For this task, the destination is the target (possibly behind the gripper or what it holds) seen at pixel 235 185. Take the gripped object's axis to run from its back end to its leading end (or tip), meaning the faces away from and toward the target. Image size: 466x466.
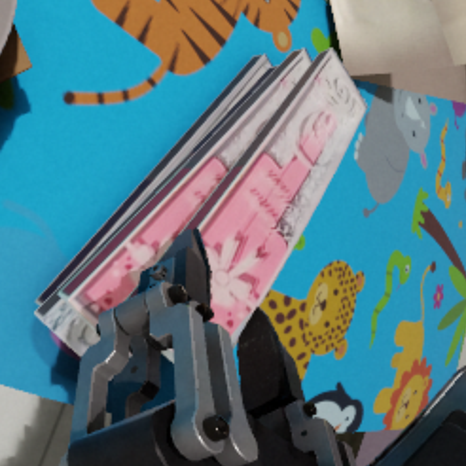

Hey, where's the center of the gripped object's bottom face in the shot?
x=270, y=185
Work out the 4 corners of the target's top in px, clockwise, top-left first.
x=307, y=46, x=336, y=108, x=136, y=367, x=67, y=300
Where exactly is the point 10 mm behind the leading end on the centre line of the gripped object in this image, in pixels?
x=284, y=183
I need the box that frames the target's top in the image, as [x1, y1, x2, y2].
[67, 46, 336, 367]
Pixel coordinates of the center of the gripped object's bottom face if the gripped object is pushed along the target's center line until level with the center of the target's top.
x=249, y=184
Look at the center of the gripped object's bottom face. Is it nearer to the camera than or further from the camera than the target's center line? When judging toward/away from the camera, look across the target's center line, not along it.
further
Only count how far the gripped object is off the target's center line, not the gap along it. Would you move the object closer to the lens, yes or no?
Yes
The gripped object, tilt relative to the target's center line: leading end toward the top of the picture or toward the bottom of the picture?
down
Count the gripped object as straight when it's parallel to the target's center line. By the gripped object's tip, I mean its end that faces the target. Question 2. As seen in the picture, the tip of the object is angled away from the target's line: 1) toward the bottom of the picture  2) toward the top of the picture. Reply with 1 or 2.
1
